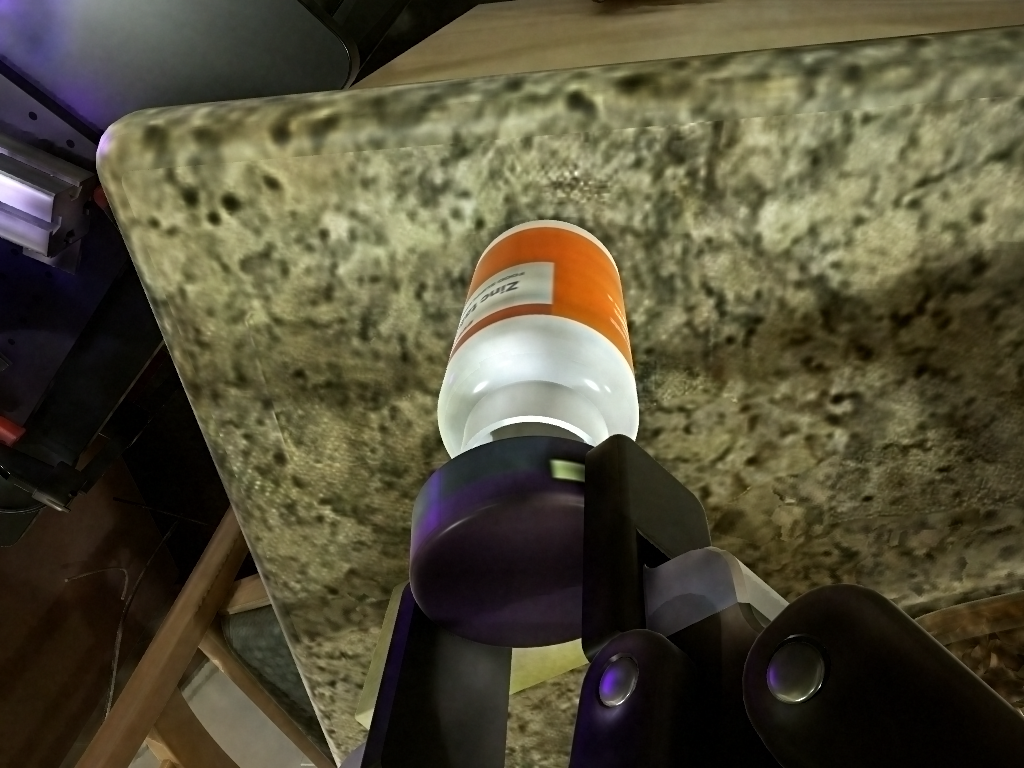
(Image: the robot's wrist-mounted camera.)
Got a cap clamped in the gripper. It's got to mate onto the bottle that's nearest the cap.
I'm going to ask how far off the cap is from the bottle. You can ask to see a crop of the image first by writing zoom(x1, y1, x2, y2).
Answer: zoom(250, 100, 820, 670)
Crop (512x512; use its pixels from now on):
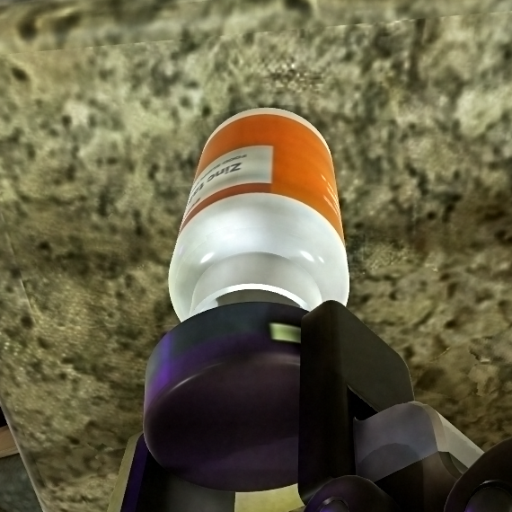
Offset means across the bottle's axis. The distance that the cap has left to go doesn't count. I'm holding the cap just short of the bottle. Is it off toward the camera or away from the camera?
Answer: It's off toward the camera.
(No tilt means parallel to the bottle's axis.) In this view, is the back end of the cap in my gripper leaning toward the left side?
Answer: No
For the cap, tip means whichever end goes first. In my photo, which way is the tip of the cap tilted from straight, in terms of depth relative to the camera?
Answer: Toward the camera
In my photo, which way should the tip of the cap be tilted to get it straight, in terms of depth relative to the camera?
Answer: Away from the camera
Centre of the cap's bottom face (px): x=249, y=374
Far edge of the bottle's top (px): x=250, y=391
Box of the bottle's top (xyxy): [186, 283, 323, 390]
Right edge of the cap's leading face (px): x=349, y=371
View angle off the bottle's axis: 40°
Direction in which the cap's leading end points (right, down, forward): [-0.07, -0.63, 0.78]
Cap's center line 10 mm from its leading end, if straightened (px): x=246, y=413
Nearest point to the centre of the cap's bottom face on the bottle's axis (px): x=247, y=433
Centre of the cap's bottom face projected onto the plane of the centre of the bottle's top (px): x=255, y=286
